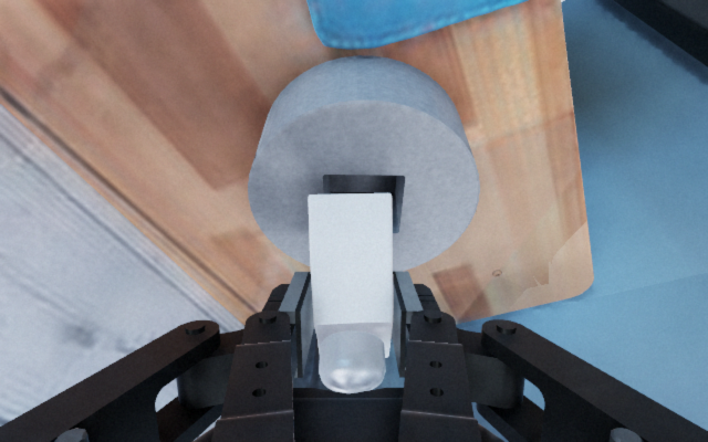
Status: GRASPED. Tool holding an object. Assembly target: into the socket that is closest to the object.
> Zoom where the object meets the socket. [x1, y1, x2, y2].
[170, 100, 480, 410]
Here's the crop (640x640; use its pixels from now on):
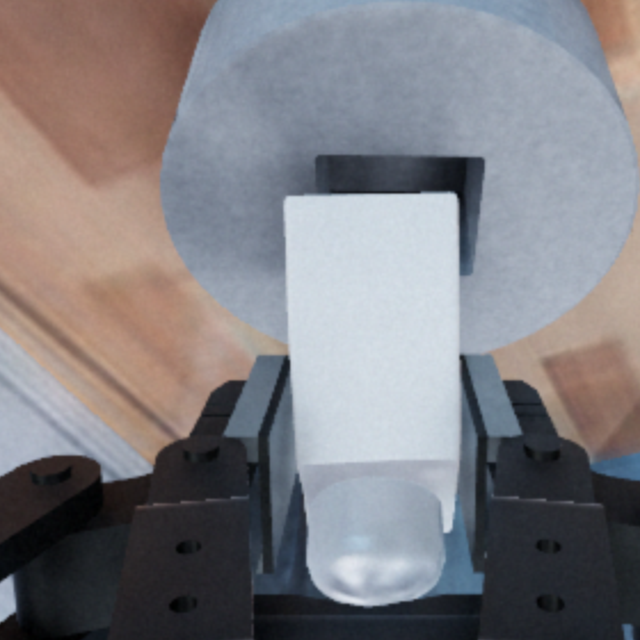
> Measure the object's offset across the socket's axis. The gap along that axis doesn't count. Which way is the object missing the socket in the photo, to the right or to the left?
It's missing it to the left.
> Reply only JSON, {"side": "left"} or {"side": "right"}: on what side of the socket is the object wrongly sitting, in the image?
{"side": "left"}
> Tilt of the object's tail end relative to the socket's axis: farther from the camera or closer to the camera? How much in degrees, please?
4° farther
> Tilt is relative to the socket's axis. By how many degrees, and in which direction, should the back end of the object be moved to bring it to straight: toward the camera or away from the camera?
4°, toward the camera
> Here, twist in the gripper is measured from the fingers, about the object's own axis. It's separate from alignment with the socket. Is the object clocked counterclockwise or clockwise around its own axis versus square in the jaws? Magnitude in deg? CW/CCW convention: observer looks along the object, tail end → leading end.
1° counterclockwise
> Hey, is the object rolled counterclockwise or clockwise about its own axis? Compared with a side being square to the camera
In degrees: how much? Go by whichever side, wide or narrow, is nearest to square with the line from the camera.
2° counterclockwise
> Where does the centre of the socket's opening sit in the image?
(398, 219)
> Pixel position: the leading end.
(373, 250)
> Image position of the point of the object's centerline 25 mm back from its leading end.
(373, 346)
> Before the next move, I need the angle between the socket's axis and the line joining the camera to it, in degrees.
42
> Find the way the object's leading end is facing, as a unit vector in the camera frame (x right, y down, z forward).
[0.00, -0.74, 0.67]
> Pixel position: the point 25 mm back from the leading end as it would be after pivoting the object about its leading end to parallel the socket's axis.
(372, 340)
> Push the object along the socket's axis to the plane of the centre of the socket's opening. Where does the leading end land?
(374, 220)
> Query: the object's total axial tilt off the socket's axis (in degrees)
4
